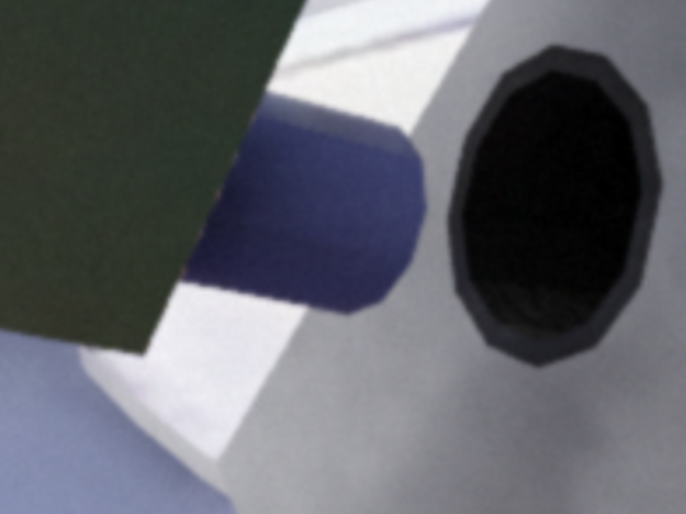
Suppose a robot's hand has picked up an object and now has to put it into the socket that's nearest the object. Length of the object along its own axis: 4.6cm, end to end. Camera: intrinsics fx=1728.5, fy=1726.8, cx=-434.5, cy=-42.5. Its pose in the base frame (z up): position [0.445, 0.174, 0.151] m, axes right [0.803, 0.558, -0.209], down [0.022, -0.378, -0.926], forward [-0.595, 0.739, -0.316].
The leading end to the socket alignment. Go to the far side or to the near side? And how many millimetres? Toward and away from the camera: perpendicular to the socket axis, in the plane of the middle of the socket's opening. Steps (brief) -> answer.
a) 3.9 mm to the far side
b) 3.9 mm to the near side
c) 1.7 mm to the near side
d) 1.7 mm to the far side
Leading end at [374, 219], socket at [544, 205]
Gap along the axis ≈ 14.3 mm
Pushed straight in, it lands at [581, 248]
Its miss has a component of 40.9 px to the near side
Scale that way ≈ 10.59 px/mm
Offset = 40.9 / 10.59 = 3.9 mm
=> a

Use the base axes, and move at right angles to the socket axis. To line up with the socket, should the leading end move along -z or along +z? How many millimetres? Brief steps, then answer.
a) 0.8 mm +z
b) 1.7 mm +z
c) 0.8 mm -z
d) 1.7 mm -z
Move toward the bottom of the picture ≈ -2.5 mm, along [-0.05, -0.50, -0.86]
Move to the far side ≈ 3.9 mm, along [-0.68, 0.65, -0.34]
z: -2.5 × -0.86 + 3.9 × -0.34 = 0.8 mm
=> a

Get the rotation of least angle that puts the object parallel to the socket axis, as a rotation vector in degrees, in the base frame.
[3, -4, -1]

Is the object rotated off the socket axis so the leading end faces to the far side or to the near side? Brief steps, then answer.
Leading end at [374, 219]
10 mm back along its center line: [231, 188]
If it were straight, that would be at [225, 198]
The difference has a component of 4.5 px to the near side
At about 8.01 px/mm, that's 4.5 / 8.01 = 0.6 mm
Its back end leans asin(0.6 / 10) = 3° that way, so its leading end points to the far side
=> Far side

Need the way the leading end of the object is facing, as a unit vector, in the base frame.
[0.69, 0.57, -0.45]

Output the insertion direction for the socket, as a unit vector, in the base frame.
[0.73, 0.57, -0.37]

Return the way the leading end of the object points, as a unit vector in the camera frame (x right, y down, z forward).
[0.96, 0.22, 0.16]
